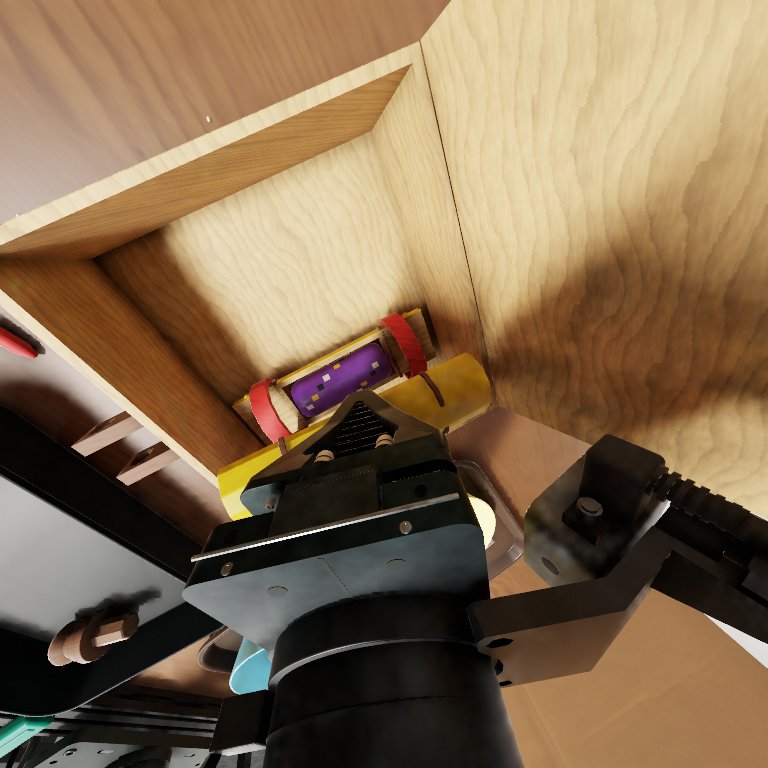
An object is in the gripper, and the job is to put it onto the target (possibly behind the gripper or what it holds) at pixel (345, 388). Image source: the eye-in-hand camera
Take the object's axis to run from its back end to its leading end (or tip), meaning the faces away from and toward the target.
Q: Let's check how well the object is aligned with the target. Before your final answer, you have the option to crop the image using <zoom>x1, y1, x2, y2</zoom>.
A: <zoom>140, 230, 550, 640</zoom>
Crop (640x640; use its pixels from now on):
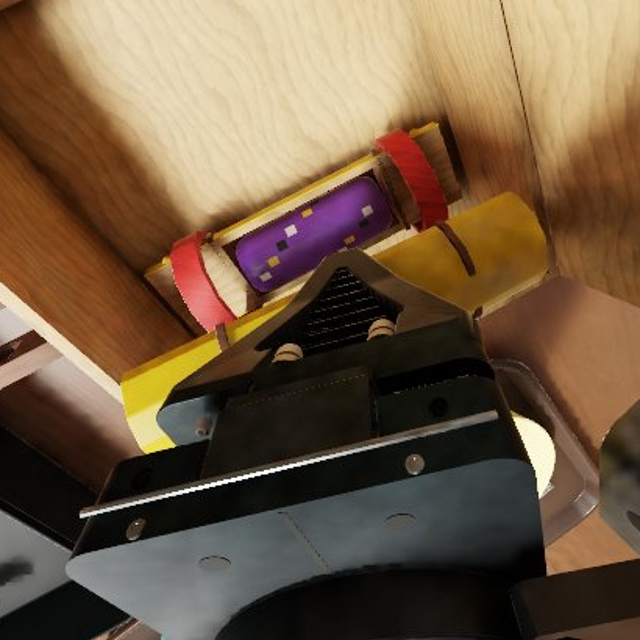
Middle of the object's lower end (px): (353, 314)
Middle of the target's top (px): (321, 246)
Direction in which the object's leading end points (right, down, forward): [-0.39, -0.40, 0.83]
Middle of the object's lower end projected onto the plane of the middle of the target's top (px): (333, 265)

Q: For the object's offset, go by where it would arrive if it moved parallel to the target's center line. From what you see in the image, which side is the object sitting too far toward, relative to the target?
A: The right

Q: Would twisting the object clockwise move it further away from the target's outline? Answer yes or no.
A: Yes

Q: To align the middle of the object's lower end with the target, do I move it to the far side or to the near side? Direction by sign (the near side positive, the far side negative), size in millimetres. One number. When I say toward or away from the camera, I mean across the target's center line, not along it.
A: 12

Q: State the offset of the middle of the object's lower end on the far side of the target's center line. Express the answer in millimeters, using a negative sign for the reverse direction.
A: 12

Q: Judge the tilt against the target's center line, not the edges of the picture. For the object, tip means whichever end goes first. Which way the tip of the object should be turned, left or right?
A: It should be turned to the right.

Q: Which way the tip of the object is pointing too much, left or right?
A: It points too much to the left.
